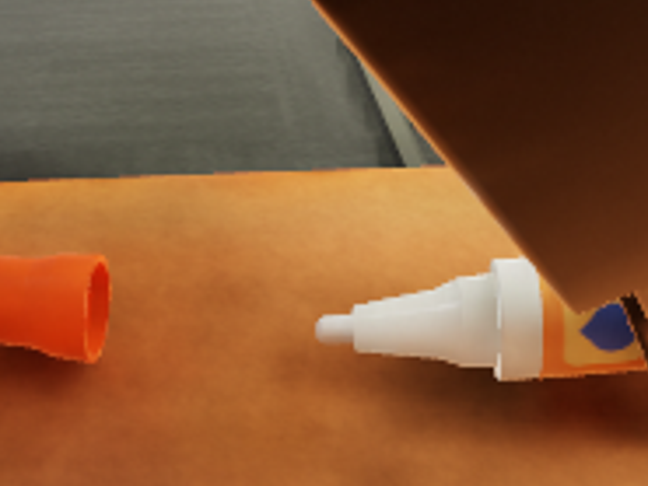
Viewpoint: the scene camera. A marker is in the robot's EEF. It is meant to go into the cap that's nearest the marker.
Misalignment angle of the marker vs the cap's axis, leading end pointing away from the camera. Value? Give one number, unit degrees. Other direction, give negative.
+4
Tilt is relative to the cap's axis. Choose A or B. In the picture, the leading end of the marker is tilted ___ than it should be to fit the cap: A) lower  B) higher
A
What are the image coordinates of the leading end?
(316, 330)
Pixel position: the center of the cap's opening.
(97, 308)
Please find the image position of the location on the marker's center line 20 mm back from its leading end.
(466, 322)
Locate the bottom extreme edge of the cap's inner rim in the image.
(93, 355)
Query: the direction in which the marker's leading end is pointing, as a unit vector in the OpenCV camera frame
[-0.99, 0.06, 0.13]
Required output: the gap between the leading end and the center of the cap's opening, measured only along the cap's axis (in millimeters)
29.5
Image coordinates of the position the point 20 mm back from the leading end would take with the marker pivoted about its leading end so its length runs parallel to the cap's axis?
(465, 340)
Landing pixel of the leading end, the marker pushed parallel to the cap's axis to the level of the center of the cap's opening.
(100, 313)
